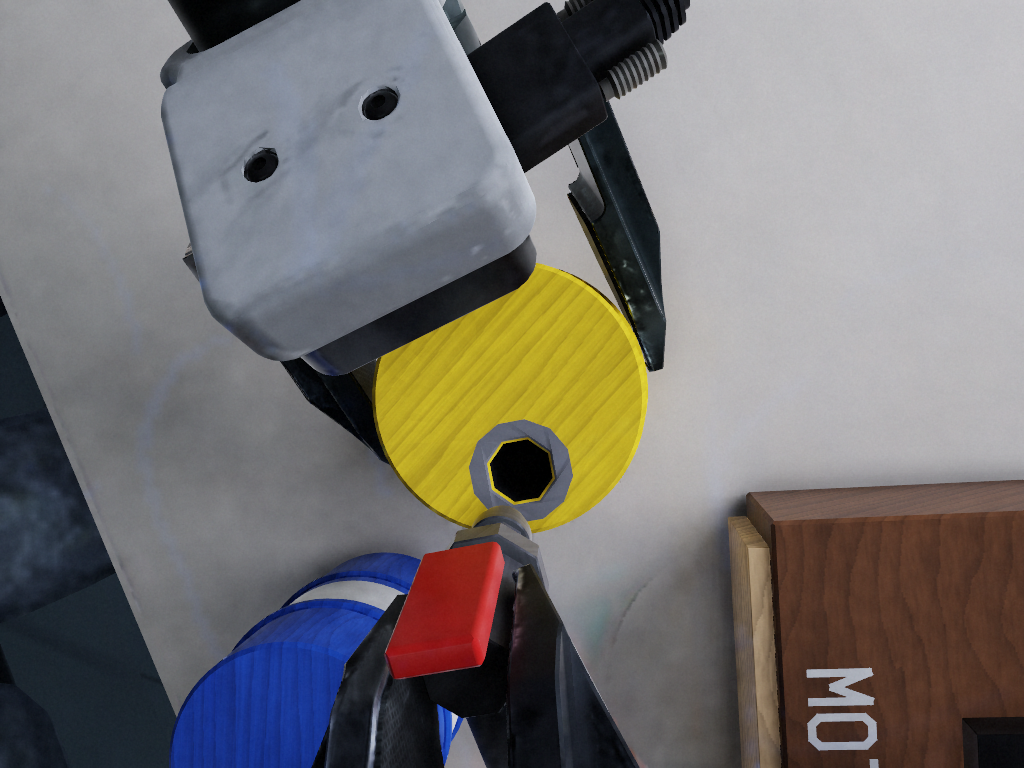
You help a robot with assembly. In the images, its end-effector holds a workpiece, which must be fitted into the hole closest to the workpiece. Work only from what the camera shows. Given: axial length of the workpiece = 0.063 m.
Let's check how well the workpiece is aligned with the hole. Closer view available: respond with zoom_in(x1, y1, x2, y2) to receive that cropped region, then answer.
zoom_in(380, 370, 660, 650)
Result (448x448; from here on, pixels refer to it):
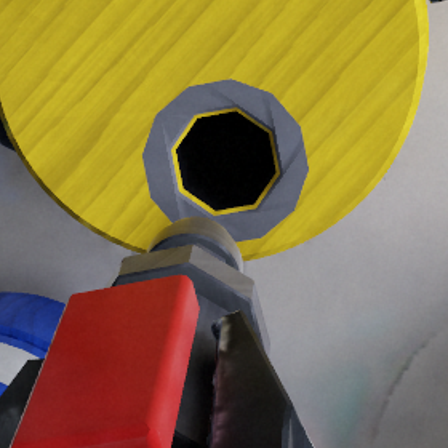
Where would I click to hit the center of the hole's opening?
(225, 162)
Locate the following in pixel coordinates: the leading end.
(197, 250)
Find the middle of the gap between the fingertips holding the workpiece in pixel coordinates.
(154, 341)
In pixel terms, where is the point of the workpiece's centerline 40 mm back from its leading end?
(156, 429)
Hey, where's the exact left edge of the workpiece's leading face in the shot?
(155, 250)
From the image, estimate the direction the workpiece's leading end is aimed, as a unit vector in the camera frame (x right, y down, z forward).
[0.09, -0.29, 0.95]
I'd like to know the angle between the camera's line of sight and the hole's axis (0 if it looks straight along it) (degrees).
10 degrees
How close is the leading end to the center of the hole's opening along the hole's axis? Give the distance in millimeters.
Can't tell exactly when looking along the axis: about 10 to 31 mm. A look from the side would settle it.
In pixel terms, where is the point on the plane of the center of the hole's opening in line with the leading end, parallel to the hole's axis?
(212, 225)
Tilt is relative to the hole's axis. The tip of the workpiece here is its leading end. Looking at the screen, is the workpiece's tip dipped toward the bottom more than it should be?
No
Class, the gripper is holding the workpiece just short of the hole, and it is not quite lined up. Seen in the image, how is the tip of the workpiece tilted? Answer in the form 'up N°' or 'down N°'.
up 14°
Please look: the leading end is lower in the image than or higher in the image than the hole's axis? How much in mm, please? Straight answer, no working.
Lower, 9 mm
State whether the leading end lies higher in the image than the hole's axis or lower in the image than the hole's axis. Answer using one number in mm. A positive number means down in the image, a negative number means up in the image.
9
